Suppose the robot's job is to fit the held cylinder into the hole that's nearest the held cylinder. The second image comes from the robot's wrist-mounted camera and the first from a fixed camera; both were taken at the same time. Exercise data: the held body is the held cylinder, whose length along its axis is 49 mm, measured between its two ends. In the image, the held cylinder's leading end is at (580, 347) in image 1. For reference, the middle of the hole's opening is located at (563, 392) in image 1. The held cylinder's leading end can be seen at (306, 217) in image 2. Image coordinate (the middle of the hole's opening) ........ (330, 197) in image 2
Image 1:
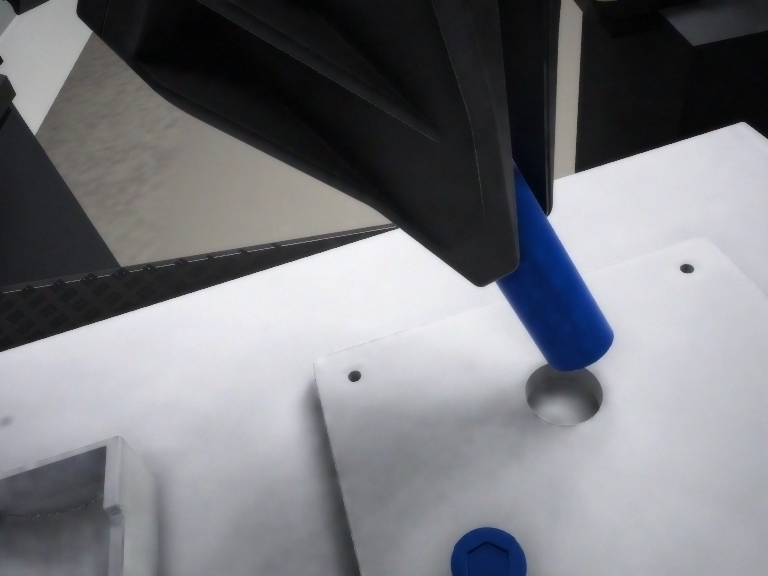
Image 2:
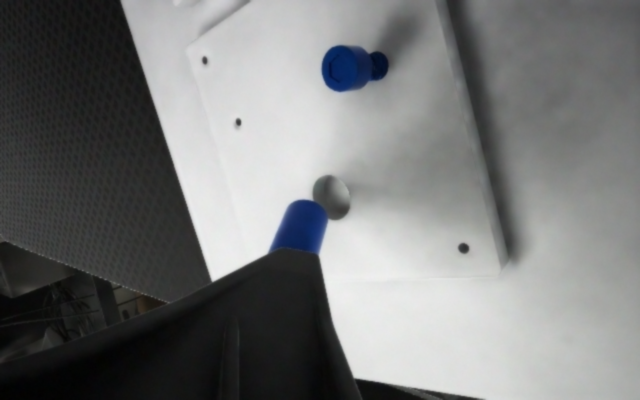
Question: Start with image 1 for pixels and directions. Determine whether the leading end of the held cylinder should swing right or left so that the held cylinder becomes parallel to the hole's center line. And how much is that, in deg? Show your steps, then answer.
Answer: Leading end at (580, 347)
20 mm back along its center line: (538, 280)
If it were straight, that would be at (585, 286)
The difference has a component of 47.2 px left
At about 5.02 px/mm, that's 47.2 / 5.02 = 9.4 mm
Its back end leans asin(9.4 / 20) = 28° that way, so its leading end points right
Final answer: Left, 28°

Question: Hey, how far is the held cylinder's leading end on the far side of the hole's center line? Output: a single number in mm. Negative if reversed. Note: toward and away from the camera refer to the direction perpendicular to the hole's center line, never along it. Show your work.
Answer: Image 1: leading end at (580, 347), hole at (563, 392)
Image 2: leading end at (306, 217), hole at (330, 197)
Let g be the gap along the axis, d the offset away from image 1's camera, and s the offset to the right in image 1
s ≈ 3.1 mm
In image 1 it looks 10.2 mm out along the axis: 0.56 g + 0.83 d - 0.01 s = 10.2
In image 2 it looks 2.8 mm across the axis (down is positive): 0.78 d - 0.63 s = 2.8
Solving: g = 9.2 mm, d = 6.1 mm
Final answer: 6.1

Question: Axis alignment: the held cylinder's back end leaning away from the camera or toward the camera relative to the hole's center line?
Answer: Away
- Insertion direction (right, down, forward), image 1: [0.17, 0.68, 0.71]
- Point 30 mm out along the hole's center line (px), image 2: (274, 222)
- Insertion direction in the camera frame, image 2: [0.61, -0.26, 0.75]
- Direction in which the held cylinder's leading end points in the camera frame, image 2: [0.18, -0.55, 0.82]
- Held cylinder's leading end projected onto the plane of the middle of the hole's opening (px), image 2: (322, 209)
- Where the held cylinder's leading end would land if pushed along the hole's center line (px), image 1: (578, 371)
